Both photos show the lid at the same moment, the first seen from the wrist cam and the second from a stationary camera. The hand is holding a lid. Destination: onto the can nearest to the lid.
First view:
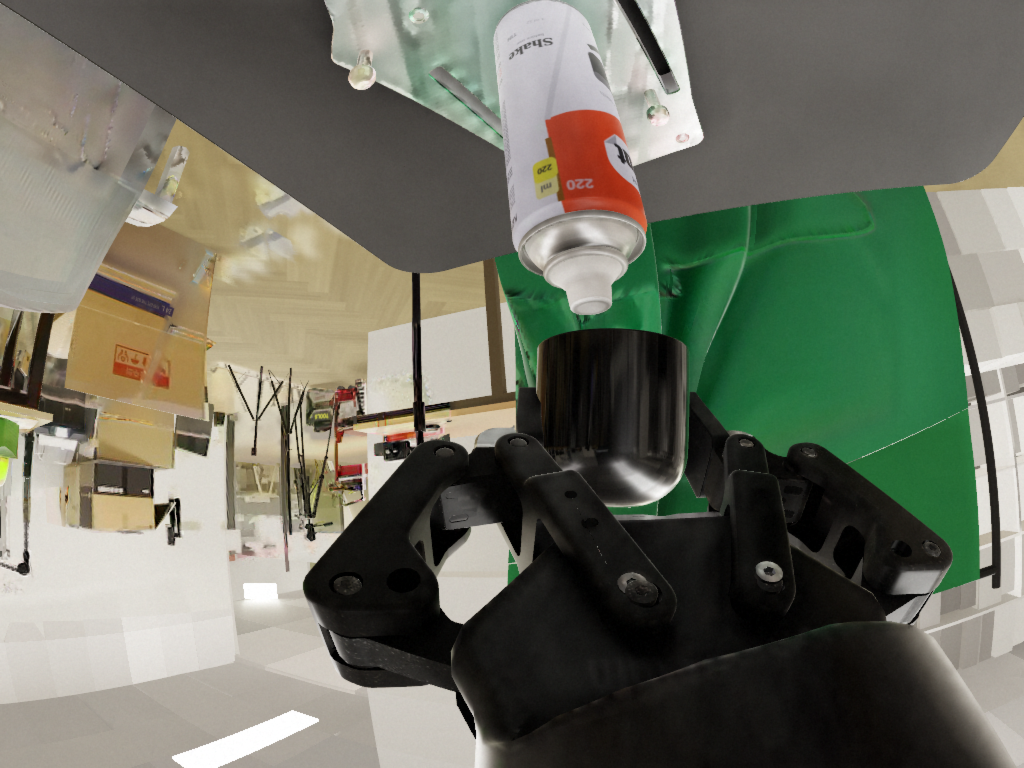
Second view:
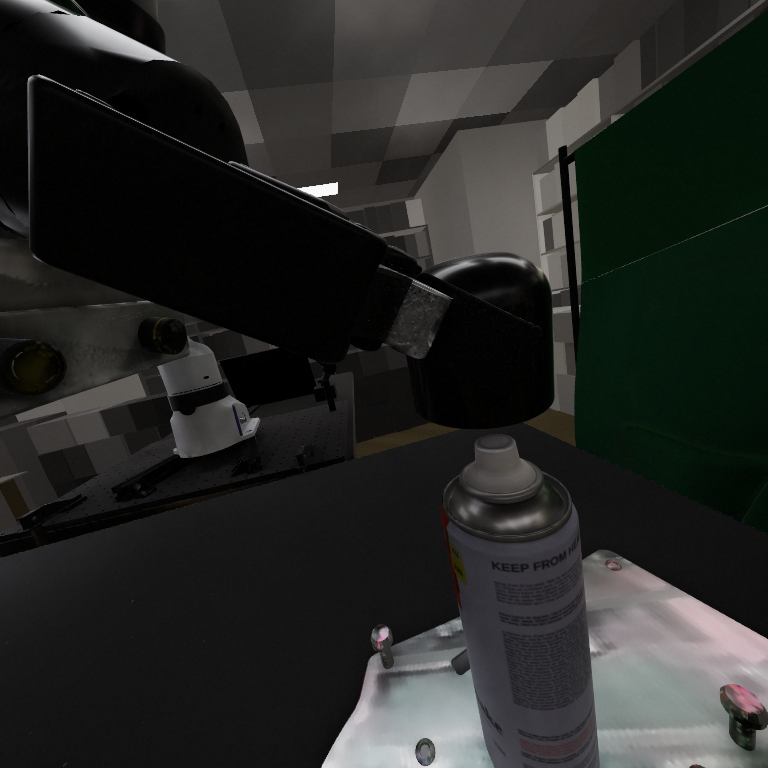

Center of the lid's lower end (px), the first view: (613, 352)
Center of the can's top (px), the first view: (591, 308)
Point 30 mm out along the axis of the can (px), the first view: (602, 388)
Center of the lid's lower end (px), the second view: (479, 395)
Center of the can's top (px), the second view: (494, 441)
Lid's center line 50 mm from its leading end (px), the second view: (466, 265)
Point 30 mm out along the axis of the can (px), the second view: (483, 368)
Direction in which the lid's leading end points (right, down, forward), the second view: [0.19, 0.92, 0.35]
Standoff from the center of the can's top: 18.2 mm
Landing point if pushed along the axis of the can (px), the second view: (485, 436)
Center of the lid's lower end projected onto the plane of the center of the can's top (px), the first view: (606, 304)

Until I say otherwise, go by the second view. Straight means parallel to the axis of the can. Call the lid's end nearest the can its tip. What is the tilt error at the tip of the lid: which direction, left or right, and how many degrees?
Left, 3°

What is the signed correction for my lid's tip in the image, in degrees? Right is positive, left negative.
3°

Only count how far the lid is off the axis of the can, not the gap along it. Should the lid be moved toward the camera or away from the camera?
toward the camera

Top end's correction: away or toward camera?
away

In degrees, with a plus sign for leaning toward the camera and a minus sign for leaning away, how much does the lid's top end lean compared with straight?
+8°

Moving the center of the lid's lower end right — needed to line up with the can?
Yes
